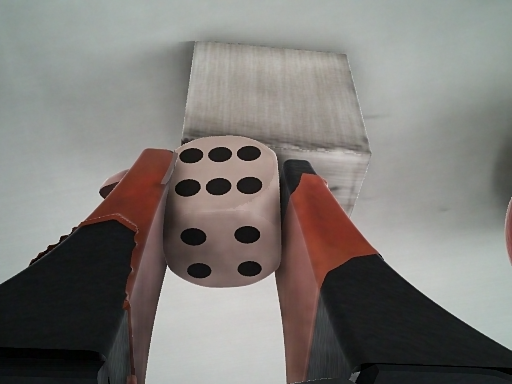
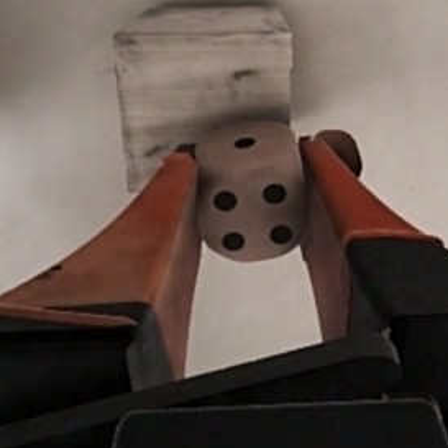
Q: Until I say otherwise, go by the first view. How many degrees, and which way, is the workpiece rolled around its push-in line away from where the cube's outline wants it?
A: 8° counterclockwise.

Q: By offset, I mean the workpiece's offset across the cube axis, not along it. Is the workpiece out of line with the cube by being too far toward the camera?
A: Yes

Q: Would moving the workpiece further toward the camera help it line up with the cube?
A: No

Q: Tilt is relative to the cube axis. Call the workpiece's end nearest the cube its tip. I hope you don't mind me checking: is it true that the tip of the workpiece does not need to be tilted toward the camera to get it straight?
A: No

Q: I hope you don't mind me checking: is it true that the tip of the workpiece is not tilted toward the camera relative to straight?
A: Yes

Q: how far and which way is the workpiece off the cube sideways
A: 11 mm left

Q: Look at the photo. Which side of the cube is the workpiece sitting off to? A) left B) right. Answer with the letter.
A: A
